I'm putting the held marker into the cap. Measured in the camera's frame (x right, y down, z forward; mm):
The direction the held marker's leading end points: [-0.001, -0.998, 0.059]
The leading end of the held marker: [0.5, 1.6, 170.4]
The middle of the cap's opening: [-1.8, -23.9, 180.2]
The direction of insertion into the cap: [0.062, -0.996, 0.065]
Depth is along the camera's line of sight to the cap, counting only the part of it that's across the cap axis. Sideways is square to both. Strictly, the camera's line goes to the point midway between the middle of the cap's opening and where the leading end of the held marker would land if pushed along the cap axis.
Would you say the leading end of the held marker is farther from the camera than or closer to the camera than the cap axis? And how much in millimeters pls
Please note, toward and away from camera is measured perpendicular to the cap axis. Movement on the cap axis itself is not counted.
Closer, 8.2 mm
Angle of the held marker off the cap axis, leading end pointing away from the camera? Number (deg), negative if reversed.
0
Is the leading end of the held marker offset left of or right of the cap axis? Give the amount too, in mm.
Right, 3.8 mm
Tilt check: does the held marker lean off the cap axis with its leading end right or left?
Left
